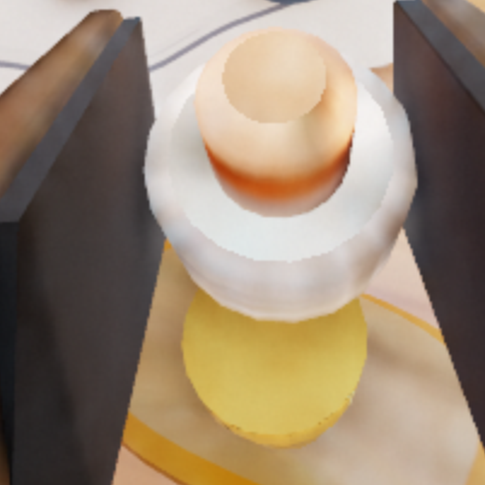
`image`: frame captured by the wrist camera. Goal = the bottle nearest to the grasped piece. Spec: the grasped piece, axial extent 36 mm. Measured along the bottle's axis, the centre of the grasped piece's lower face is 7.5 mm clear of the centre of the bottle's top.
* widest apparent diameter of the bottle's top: 190 px
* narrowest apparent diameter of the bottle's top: 183 px
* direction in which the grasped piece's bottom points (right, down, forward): [0.02, 0.38, 0.92]
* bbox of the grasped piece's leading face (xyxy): [170, 104, 399, 322]
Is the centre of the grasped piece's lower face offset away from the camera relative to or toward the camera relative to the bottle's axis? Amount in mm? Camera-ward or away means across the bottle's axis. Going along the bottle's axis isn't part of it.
15.3 mm away
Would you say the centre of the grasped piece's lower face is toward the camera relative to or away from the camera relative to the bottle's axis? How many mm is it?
15.3 mm away
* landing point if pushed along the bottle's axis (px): (286, 226)
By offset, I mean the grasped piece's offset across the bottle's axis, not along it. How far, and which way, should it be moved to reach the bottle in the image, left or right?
3.8 mm left
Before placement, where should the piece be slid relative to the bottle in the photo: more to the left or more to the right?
It should be slid more to the left.
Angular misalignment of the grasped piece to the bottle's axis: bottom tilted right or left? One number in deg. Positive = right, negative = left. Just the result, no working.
0
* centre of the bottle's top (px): (274, 336)
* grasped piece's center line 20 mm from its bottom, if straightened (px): (277, 136)
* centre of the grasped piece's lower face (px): (284, 206)
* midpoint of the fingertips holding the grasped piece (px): (277, 113)
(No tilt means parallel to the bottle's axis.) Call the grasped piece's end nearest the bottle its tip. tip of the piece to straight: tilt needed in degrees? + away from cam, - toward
-4°
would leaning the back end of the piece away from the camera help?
yes
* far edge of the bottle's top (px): (262, 248)
